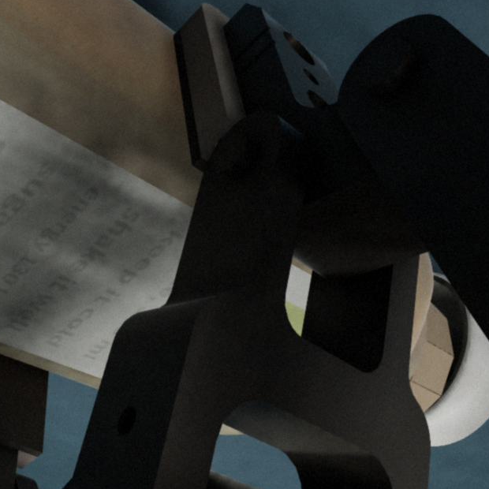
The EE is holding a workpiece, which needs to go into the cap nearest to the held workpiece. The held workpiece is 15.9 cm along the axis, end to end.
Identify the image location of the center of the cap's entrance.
[400, 346]
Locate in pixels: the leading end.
[385, 357]
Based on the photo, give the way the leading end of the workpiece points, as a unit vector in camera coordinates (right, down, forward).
[0.74, 0.41, 0.53]
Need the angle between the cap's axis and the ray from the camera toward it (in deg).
49
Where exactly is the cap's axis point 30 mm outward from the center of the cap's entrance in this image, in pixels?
[310, 299]
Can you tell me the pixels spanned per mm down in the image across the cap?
4.0
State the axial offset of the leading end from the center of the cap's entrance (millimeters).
5
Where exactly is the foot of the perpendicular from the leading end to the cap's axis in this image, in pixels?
[385, 338]
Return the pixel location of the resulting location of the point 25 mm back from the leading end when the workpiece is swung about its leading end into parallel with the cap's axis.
[307, 318]
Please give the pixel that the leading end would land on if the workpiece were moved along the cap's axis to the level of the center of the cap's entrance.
[400, 365]
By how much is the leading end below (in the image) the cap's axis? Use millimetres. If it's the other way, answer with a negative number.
4
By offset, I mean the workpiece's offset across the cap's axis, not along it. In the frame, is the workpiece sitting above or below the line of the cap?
Below
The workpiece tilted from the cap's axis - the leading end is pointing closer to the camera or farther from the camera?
farther
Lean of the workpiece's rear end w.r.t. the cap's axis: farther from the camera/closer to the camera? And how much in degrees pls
11 deg closer
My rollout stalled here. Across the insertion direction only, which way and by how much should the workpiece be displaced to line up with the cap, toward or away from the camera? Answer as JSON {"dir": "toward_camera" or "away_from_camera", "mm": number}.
{"dir": "away_from_camera", "mm": 3}
